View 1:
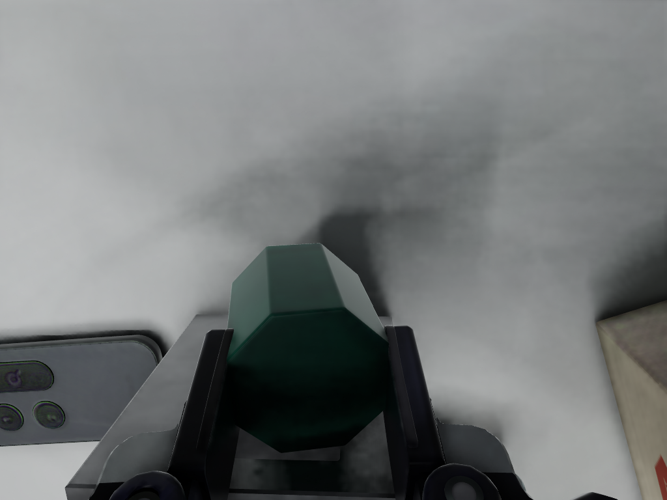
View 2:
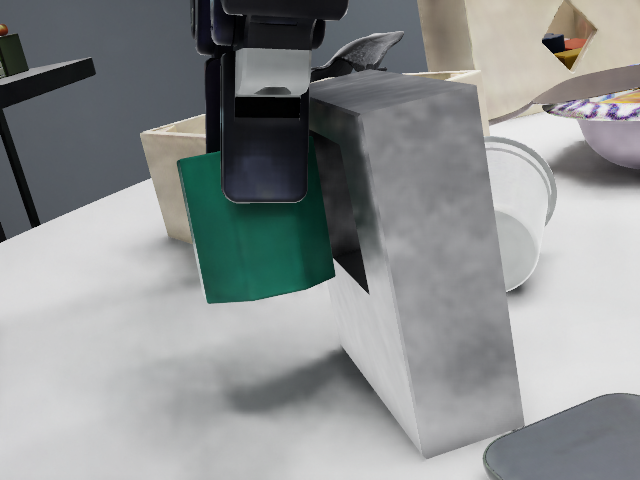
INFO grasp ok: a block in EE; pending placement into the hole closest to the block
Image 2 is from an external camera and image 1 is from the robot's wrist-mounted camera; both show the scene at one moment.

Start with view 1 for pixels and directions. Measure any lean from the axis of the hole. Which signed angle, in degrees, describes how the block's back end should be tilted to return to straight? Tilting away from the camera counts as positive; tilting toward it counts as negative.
+5°

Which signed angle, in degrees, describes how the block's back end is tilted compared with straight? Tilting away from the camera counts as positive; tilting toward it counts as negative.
-5°

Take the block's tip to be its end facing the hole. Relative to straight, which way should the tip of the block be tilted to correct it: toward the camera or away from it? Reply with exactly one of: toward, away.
toward

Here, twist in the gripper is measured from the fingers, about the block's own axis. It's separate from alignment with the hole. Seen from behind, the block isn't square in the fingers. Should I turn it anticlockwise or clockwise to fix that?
clockwise

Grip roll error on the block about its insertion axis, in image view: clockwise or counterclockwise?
counterclockwise

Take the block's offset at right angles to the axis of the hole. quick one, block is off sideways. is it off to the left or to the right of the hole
to the right

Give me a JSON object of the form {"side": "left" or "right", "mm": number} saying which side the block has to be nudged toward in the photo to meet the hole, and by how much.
{"side": "left", "mm": 9.1}

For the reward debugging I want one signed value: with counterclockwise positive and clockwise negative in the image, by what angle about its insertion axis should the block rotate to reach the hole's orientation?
-11°

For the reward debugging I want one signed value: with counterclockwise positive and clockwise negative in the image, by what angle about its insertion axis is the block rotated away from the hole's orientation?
11°
